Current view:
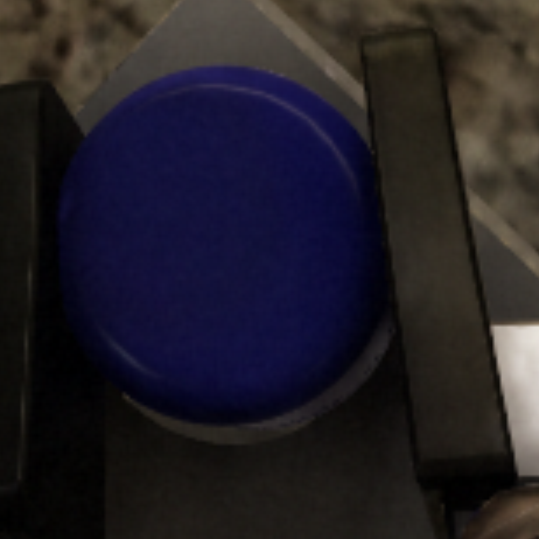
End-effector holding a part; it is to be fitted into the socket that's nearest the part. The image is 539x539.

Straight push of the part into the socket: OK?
No. Swing the part's back end 14° down in the image, pivoting on its leading end. Move the part 4.3 mm left and 2.2 mm down in the image. Then guide it straight in.
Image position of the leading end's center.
(251, 265)
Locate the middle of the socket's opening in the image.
(222, 277)
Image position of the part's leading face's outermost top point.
(254, 117)
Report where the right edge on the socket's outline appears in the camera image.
(379, 283)
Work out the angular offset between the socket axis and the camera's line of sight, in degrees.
12°
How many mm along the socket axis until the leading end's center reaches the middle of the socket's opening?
Hard to tell when looking along the axis: probably 0 to 15 mm. A side view would settle it.
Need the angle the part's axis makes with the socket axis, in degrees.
14°
